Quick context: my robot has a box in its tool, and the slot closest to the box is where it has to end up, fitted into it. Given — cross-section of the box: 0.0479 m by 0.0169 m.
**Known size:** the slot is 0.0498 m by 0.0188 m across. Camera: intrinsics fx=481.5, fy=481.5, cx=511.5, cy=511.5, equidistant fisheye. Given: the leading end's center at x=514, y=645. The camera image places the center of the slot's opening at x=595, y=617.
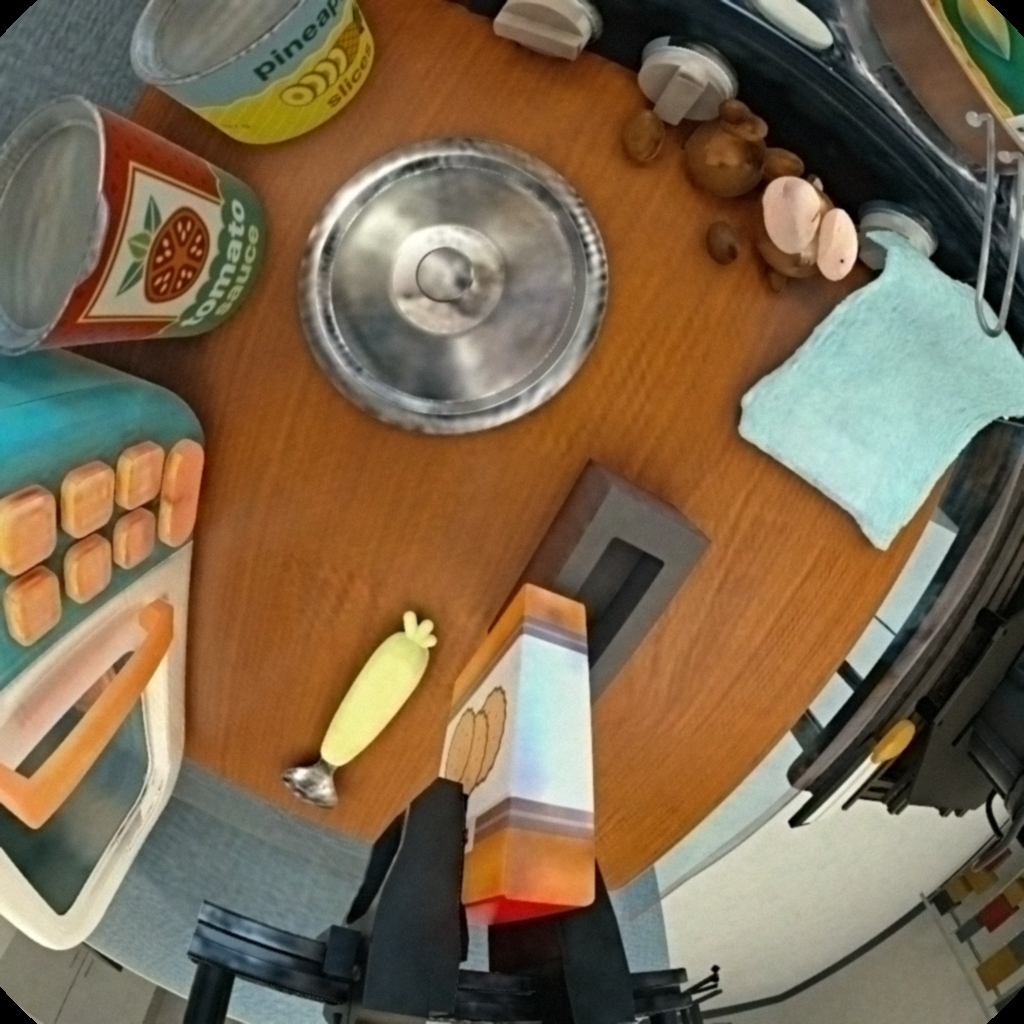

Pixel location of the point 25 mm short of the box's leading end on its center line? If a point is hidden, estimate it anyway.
x=507, y=723
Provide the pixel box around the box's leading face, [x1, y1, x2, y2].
[455, 578, 586, 696]
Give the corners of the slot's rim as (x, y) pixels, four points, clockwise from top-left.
x=613, y=535, x=666, y=562, x=578, y=686, x=527, y=666
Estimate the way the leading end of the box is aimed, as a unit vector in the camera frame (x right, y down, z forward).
[0.07, -0.56, 0.82]
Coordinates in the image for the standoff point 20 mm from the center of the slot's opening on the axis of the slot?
x=608, y=655
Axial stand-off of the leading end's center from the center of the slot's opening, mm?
13 mm
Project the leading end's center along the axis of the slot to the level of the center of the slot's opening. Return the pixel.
x=513, y=622
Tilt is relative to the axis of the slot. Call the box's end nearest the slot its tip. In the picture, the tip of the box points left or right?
right
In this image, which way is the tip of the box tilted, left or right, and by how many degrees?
Right, 8 degrees
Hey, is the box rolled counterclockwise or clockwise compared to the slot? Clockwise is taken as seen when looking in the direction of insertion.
Counterclockwise
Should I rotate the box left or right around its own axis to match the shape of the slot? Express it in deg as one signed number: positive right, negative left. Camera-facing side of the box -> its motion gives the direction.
2
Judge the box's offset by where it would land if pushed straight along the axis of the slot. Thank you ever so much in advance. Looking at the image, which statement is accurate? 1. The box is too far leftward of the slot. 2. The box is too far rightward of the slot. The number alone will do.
1
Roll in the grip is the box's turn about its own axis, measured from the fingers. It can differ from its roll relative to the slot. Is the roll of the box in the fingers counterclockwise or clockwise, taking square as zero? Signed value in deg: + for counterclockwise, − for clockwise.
3
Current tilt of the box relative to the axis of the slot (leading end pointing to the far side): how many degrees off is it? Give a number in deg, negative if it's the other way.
-15
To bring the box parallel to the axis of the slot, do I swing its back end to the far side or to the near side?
Near side
